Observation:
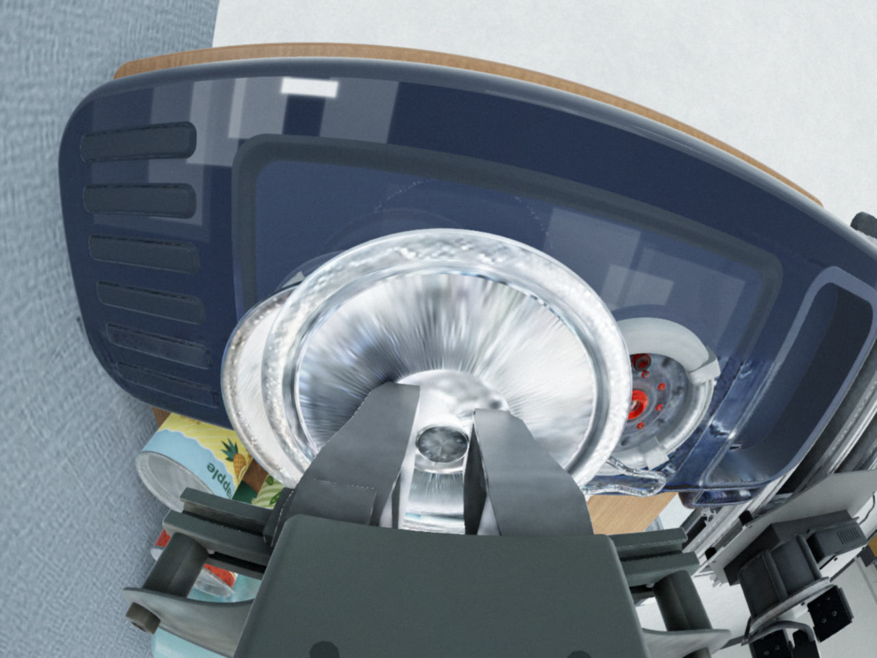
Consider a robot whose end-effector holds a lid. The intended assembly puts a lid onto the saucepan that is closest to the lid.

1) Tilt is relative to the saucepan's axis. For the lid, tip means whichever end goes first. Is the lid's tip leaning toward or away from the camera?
It's leaning away from the camera.

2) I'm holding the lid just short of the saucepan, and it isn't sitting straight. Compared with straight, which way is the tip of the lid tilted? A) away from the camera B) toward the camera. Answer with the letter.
A

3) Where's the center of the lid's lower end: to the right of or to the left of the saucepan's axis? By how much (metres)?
Right, 0.021 m

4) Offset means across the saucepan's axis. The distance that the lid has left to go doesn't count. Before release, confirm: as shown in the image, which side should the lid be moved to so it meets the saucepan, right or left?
Left

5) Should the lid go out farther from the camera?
Yes

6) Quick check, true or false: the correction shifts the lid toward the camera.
False

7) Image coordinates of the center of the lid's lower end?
(444, 418)

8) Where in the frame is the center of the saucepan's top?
(366, 431)

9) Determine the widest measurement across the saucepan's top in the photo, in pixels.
320 px

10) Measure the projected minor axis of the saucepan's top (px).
238 px

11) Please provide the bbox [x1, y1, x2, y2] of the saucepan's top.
[219, 276, 532, 522]

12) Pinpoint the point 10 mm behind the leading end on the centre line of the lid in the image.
(442, 443)

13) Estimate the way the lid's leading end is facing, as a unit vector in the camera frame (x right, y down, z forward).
[0.05, -0.44, 0.90]

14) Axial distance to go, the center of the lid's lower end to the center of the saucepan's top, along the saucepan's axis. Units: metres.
0.006 m

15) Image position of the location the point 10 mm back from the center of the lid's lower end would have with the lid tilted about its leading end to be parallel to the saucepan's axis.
(442, 445)

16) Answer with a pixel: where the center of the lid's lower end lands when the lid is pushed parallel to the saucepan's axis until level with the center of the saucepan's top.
(445, 405)

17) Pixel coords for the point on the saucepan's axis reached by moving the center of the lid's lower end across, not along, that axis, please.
(362, 444)
